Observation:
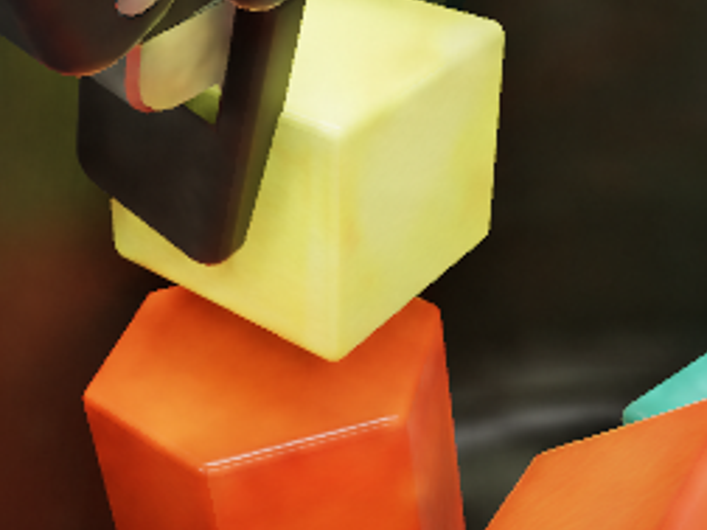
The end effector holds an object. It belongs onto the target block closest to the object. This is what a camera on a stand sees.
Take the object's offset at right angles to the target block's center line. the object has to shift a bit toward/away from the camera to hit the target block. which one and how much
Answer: toward, 9.2 mm
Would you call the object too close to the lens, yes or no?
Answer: No
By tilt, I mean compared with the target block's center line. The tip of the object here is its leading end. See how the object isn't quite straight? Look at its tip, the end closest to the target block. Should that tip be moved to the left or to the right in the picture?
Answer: Right
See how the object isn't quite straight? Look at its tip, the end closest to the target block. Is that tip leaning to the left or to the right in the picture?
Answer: Left
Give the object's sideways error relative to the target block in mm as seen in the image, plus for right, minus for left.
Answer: +6.4 mm
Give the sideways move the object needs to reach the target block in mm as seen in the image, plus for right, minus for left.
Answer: -6.4 mm
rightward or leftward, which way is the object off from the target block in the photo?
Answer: rightward
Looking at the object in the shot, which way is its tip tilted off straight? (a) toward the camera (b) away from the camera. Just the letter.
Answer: b
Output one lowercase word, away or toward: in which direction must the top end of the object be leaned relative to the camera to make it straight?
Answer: away
